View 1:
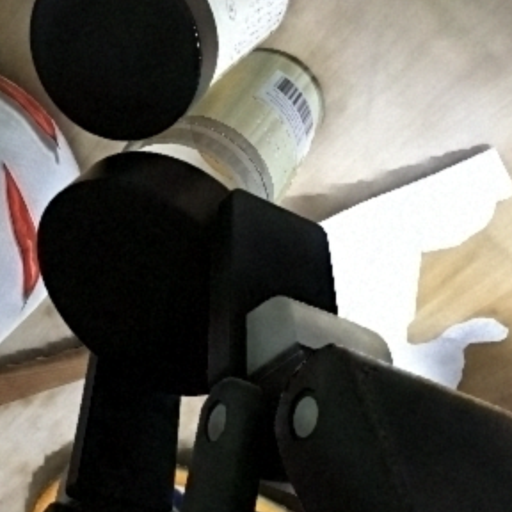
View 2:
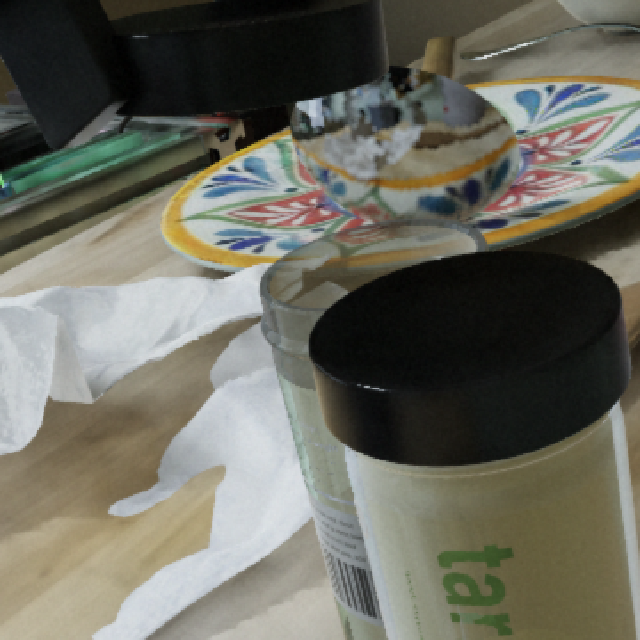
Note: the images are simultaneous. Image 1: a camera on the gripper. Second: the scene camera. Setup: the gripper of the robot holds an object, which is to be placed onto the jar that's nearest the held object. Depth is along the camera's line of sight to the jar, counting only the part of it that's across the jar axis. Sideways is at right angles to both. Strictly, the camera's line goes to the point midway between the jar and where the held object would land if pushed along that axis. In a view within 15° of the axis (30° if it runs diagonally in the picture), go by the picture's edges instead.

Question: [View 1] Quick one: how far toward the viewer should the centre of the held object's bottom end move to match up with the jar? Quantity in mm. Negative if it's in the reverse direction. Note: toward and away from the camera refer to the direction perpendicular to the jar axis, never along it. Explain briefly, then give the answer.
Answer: View 1: leading end at (166, 260), jar at (176, 213)
View 2: leading end at (242, 85), jar at (371, 261)
Let g be the gap along the axis, d the offset away from view 1's camera, and s the offset to the right in view 1
s ≈ 5.2 mm
In view 1 it looks 9.1 mm out along the axis: 0.59 g + 0.8 d - 0.02 s = 9.1
In view 2 it looks 35.1 mm out along the axis: 0.93 g + 0.29 d + 0.21 s = 35.1
Solving: g = 42.8 mm, d = -20.1 mm
Final answer: -20.1
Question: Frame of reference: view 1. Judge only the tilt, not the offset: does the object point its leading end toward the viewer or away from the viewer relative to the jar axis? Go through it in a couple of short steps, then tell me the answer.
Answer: Leading end at (166, 260)
10 mm back along its center line: (143, 286)
If it were straight, that would be at (147, 285)
The difference has a component of 3.9 px away from the viewer
At about 3.64 px/mm, that's 3.9 / 3.64 = 1.1 mm
Its back end leans asin(1.1 / 10) = 6° that way, so its leading end points toward the viewer
Final answer: toward
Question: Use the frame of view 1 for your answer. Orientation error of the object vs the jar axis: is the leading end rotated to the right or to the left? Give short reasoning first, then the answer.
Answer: Leading end at (166, 260)
10 mm back along its center line: (143, 286)
If it were straight, that would be at (147, 285)
The difference has a component of 2.6 px to the left
At about 4.96 px/mm, that's 2.6 / 4.96 = 0.5 mm
Its back end leans asin(0.5 / 10) = 3° that way, so its leading end points to the right
Final answer: right
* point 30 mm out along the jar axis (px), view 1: (131, 268)
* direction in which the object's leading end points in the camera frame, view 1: [0.51, -0.42, 0.75]
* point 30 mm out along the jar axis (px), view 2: (341, 116)
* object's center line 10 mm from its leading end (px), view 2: (234, 27)
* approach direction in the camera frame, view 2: [0.22, 0.88, 0.42]
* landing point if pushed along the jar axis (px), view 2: (294, 301)
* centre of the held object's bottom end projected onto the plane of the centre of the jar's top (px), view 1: (228, 178)
